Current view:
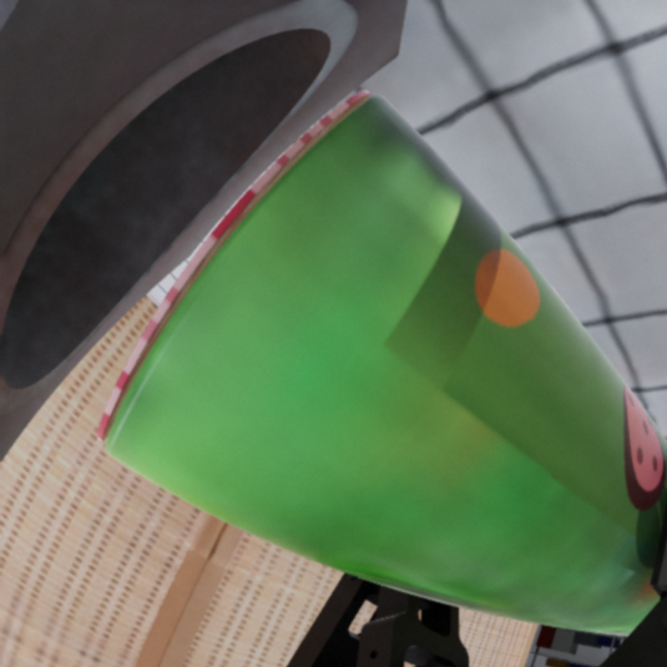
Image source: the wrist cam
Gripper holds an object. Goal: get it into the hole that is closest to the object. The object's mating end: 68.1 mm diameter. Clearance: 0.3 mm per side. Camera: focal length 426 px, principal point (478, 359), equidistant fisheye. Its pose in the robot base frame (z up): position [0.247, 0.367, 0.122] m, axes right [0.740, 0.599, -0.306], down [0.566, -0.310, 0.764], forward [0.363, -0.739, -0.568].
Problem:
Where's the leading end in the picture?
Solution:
(217, 253)

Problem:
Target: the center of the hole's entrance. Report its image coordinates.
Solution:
(163, 207)

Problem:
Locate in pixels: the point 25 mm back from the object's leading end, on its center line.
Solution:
(332, 346)

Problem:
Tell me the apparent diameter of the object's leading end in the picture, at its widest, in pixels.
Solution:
443

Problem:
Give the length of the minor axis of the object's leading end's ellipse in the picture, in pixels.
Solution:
40

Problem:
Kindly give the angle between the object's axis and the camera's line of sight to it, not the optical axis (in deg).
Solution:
87

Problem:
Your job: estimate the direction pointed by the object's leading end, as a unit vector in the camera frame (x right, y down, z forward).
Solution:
[-0.62, -0.56, -0.55]

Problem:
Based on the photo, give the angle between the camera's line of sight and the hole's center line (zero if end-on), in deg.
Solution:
77

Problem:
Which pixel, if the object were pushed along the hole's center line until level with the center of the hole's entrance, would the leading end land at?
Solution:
(167, 203)

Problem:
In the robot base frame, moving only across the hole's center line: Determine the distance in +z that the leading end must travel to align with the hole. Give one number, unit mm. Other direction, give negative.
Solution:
1.2

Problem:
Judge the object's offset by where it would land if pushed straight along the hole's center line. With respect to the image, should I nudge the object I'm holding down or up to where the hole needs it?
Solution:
down

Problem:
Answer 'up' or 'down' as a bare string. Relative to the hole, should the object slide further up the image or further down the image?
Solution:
down

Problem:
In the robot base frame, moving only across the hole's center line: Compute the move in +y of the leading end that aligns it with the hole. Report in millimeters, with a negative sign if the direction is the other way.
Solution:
0.3

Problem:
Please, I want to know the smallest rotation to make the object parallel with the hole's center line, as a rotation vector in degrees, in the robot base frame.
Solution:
[-1, -4, -2]

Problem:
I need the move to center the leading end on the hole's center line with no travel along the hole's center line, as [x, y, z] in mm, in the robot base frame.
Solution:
[0.1, 0.3, 1.2]

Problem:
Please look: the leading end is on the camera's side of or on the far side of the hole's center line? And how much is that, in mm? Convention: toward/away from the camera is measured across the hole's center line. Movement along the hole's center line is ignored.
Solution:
0.8 mm to the far side

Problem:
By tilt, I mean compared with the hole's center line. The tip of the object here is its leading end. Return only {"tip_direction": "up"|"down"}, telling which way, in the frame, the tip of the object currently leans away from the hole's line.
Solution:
{"tip_direction": "down"}
